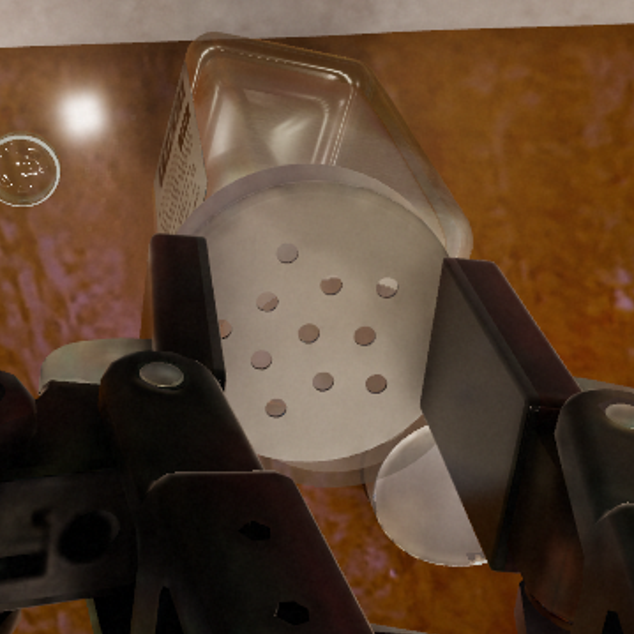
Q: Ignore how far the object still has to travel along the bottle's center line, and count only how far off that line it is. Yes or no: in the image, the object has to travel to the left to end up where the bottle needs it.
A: No
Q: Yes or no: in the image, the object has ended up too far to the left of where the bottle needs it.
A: Yes
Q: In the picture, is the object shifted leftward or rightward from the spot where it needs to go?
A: It's shifted leftward.
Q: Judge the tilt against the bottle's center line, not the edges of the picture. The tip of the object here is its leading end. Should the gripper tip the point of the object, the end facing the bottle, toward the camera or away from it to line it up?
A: Toward the camera
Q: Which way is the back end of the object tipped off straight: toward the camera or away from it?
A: The back end is tipped toward the camera.
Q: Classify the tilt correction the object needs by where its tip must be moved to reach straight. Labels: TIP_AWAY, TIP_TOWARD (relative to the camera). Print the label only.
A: TIP_TOWARD
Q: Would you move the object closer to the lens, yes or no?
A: No
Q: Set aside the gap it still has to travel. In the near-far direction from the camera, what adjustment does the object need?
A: Move it farther from the camera.
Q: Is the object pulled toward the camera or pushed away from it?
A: pulled
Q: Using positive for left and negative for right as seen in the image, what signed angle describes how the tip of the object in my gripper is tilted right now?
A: 2°
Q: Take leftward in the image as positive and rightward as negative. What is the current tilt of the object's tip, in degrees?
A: 2°
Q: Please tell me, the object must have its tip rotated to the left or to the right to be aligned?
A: To the right.
